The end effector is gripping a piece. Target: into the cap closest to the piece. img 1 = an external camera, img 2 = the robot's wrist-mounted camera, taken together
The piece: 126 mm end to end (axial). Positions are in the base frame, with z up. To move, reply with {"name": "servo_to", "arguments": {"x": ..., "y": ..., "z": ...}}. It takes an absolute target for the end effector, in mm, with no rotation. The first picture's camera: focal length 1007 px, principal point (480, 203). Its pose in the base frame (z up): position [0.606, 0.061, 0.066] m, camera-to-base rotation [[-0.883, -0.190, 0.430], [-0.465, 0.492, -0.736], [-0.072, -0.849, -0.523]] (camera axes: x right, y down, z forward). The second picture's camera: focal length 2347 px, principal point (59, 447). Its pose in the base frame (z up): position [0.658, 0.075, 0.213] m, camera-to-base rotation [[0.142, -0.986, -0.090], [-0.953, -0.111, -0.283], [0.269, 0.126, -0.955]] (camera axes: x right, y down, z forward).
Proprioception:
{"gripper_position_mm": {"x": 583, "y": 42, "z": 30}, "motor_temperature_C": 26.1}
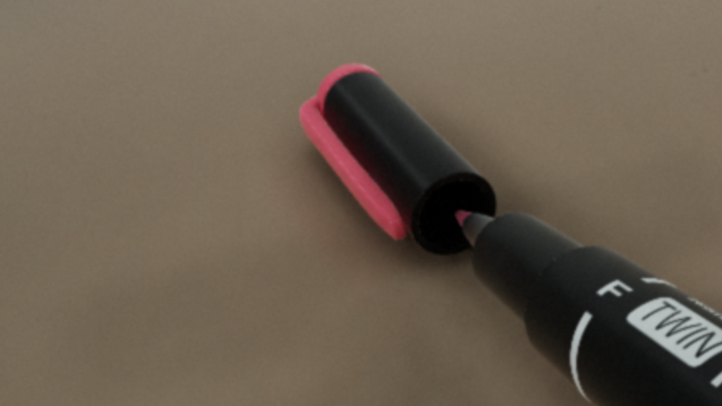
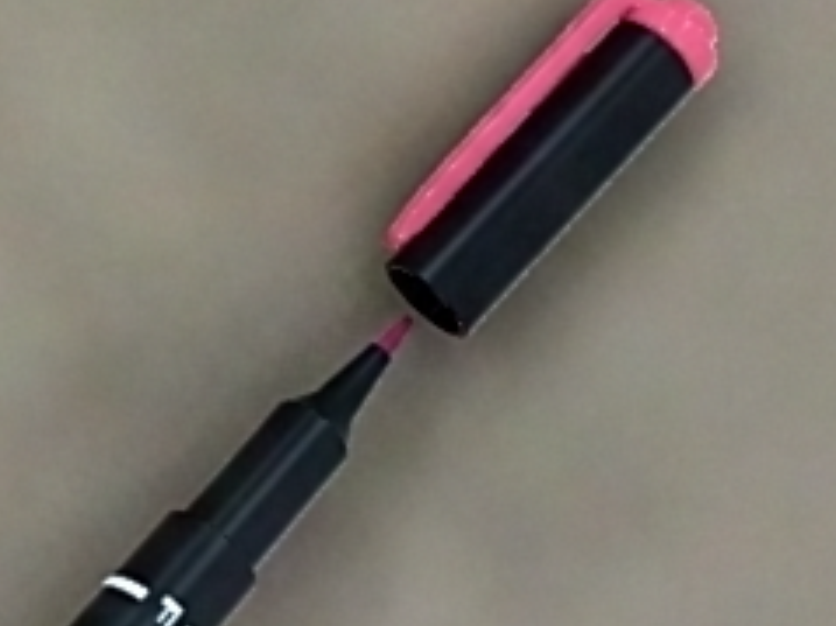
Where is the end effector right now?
{"x": 583, "y": 42, "z": 30}

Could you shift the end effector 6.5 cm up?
{"name": "servo_to", "arguments": {"x": 583, "y": 42, "z": 95}}

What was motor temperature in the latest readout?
26.1 C
